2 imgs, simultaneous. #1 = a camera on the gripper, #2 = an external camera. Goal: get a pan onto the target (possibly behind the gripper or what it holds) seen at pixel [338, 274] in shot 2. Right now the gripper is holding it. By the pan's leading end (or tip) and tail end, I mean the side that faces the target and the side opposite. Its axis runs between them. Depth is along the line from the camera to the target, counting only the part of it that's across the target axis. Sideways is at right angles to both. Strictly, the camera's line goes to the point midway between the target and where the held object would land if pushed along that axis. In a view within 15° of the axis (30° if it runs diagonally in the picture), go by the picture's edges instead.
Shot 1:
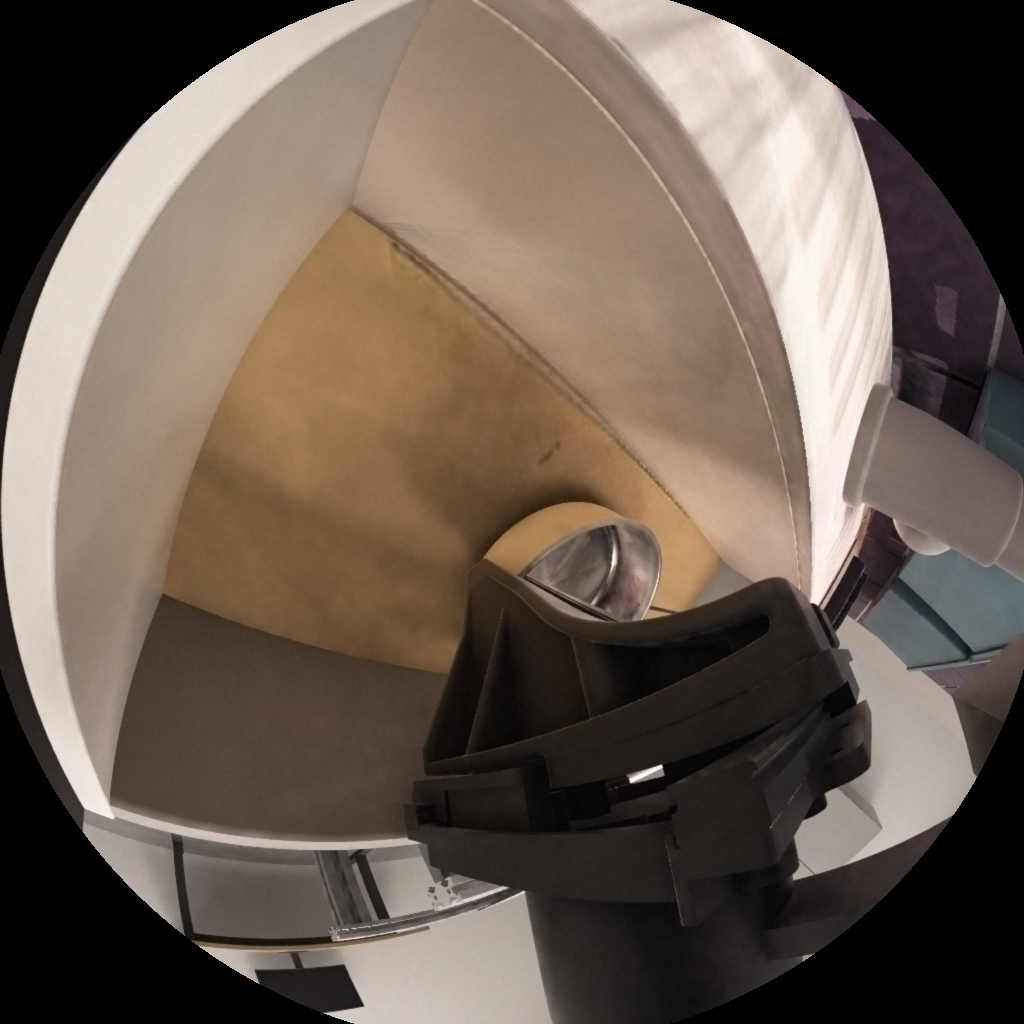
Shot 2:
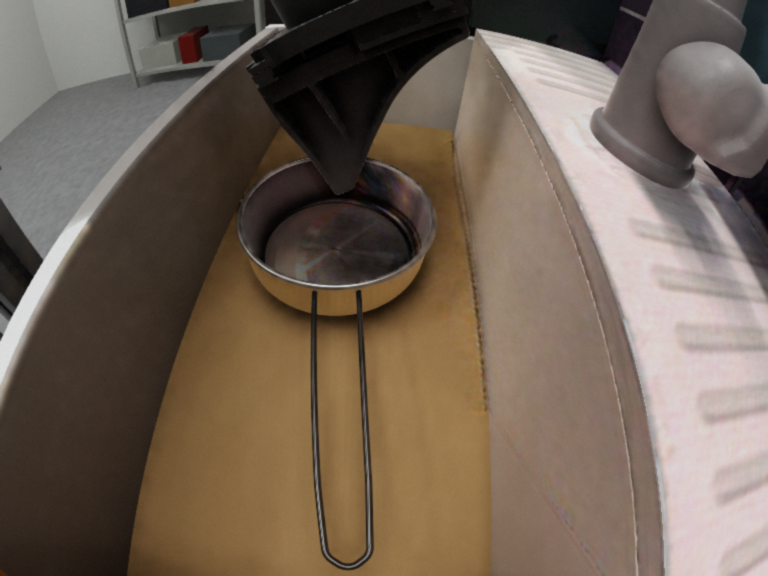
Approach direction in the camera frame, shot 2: [-0.07, 0.60, 0.80]
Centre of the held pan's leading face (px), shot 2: [336, 250]
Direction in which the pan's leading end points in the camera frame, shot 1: [-0.47, -0.40, 0.79]
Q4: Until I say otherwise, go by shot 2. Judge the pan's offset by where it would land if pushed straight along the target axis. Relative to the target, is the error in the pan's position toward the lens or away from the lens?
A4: Away from the lens
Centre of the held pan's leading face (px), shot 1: [546, 583]
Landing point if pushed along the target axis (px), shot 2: [336, 253]
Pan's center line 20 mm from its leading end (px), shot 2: [336, 224]
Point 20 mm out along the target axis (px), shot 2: [337, 249]
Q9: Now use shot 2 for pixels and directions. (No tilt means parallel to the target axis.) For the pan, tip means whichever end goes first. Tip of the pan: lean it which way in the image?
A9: Right
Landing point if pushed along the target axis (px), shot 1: [544, 580]
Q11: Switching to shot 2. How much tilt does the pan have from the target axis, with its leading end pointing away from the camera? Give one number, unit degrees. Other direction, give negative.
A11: -0.1
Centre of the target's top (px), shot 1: [564, 583]
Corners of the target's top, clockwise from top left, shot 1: [347, 206], [725, 560], [624, 689], [161, 596]
